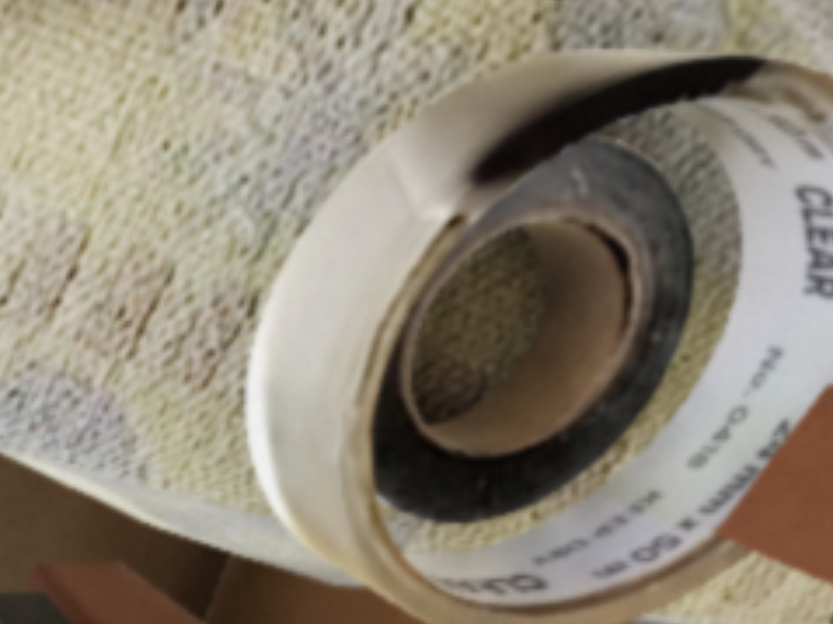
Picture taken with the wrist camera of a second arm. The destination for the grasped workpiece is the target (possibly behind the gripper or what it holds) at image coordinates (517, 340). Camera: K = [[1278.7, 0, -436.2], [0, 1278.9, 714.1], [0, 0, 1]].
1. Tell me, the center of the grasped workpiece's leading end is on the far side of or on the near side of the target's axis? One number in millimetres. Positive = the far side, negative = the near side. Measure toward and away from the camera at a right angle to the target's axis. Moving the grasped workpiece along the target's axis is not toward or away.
-12.9
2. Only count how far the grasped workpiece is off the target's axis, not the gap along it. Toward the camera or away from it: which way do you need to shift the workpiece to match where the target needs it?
Away
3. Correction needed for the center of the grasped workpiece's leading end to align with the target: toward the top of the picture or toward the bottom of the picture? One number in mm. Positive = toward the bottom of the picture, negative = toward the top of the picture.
0.1
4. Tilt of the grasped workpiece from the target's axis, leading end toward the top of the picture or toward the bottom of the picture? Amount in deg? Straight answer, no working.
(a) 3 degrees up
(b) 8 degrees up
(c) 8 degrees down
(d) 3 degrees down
a
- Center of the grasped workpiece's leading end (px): (505, 337)
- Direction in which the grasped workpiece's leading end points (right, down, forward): [-0.08, -0.47, 0.88]
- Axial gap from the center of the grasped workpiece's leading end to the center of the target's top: 12.0 mm
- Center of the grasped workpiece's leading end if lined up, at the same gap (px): (567, 350)
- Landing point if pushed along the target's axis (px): (457, 327)
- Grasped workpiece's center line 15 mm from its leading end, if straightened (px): (572, 351)
